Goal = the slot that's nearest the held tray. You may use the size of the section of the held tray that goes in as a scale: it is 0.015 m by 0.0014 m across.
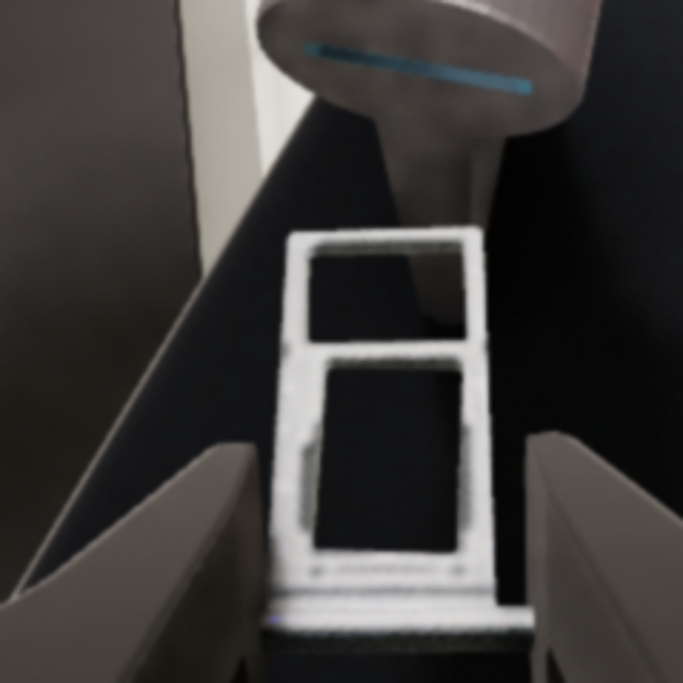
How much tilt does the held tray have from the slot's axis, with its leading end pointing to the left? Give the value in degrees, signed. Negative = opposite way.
10.6

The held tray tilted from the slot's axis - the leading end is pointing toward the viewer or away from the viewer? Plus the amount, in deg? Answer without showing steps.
Away, 18.2°

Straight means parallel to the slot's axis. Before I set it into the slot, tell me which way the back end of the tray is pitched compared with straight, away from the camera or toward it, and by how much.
Toward the camera by 18.2°

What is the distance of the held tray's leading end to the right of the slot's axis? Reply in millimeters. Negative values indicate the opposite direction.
0.5
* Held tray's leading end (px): [385, 232]
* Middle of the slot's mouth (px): [416, 67]
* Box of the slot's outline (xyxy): [317, 44, 515, 91]
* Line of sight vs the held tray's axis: 54.2°
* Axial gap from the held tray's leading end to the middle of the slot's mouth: 14.0 mm
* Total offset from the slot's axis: 0.7 mm
